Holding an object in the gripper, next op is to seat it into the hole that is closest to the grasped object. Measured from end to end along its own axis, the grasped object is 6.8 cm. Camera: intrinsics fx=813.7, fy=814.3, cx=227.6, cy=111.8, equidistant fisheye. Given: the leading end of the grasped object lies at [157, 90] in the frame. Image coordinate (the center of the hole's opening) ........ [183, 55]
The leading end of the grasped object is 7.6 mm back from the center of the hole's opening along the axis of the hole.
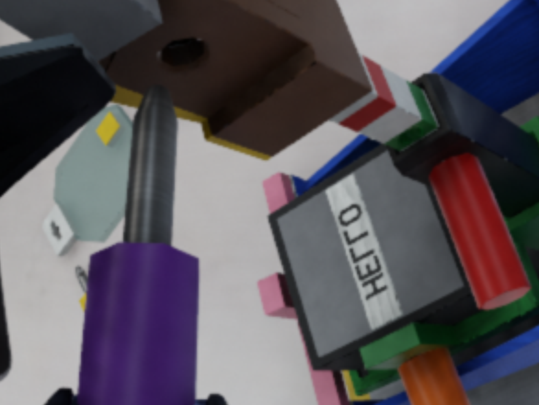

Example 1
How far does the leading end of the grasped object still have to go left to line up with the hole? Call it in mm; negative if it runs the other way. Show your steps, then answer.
Leading end at [157, 90], hole at [183, 55]
Gap along the axis ≈ 7.6 mm
Pushed straight in, it lands at [149, 53]
Its miss has a component of 32.7 px left
Scale that way ≈ 6.02 px/mm
Offset = 32.7 / 6.02 = 5.4 mm
So: -5.4
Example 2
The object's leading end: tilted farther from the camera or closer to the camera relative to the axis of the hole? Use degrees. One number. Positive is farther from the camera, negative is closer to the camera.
+3
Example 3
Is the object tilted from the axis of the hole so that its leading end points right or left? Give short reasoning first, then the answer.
Leading end at [157, 90]
30 mm back along its center line: [145, 264]
If it were straight, that would be at [199, 262]
The difference has a component of 51.6 px left
At about 7.08 px/mm, that's 51.6 / 7.08 = 7.3 mm
Its tail end leans asin(7.3 / 30) = 14° that way, so its leading end points right
So: Right
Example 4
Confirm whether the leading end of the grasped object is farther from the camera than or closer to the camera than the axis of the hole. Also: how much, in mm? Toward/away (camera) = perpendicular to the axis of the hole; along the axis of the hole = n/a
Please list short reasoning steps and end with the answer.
Leading end at [157, 90], hole at [183, 55]
Gap along the axis ≈ 7.6 mm
Pushed straight in, it lands at [149, 53]
Its miss has a component of 10.1 px closer to the camera
Scale that way ≈ 3.56 px/mm
Offset = 10.1 / 3.56 = 2.8 mm
So: Closer, 2.8 mm
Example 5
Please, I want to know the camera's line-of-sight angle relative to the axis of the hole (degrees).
54 degrees
